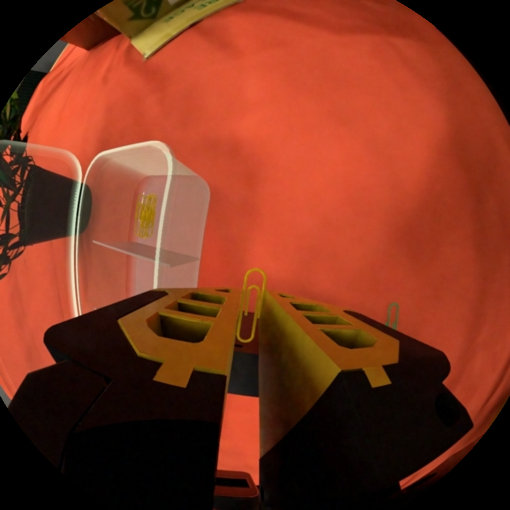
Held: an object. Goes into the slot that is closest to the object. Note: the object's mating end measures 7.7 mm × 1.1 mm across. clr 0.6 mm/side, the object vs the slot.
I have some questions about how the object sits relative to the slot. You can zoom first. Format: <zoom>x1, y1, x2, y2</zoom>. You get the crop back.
<zoom>210, 250, 310, 350</zoom>
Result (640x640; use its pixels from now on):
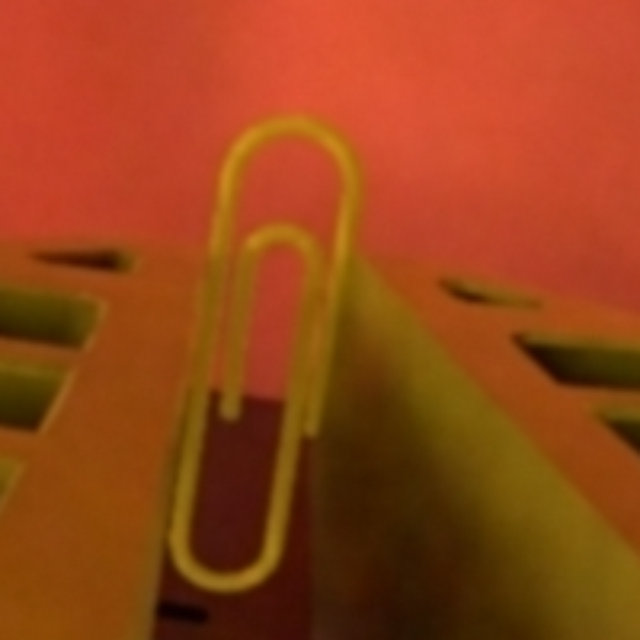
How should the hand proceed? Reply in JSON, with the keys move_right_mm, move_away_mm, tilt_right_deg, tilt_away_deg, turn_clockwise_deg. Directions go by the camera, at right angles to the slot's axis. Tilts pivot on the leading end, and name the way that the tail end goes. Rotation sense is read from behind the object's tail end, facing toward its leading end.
{"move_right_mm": -4.7, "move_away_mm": 0.2, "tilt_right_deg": 1, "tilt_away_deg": 1, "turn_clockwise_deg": 3}
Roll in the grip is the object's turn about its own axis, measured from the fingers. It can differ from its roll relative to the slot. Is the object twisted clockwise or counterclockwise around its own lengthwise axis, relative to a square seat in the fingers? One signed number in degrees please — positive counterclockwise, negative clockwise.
-1
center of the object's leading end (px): [219, 589]
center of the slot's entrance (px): [149, 607]
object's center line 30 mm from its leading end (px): [276, 189]
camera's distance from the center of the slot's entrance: 9.5 cm
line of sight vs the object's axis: 57 degrees
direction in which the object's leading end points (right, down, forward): [-0.14, 0.98, 0.14]
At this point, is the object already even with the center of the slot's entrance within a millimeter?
no
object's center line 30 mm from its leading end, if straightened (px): [288, 189]
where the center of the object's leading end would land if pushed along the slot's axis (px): [214, 619]
